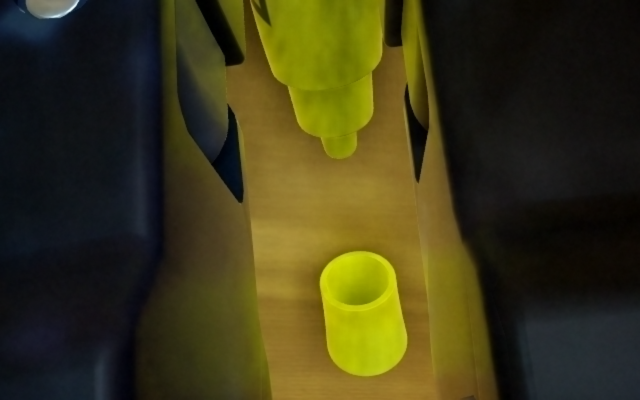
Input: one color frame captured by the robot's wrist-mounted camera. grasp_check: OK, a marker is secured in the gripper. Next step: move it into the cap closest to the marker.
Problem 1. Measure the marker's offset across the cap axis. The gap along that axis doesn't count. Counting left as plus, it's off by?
-1 mm

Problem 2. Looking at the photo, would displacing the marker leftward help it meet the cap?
Yes

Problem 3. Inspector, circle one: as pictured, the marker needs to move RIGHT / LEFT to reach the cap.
Left

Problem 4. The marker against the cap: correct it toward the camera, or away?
away

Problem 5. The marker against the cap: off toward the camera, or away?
toward the camera

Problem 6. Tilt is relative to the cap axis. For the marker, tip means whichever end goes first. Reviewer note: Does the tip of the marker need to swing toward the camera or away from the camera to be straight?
The tip needs to swing 1.5° toward the camera.

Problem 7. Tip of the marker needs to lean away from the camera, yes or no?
No

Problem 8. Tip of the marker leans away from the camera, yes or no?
Yes
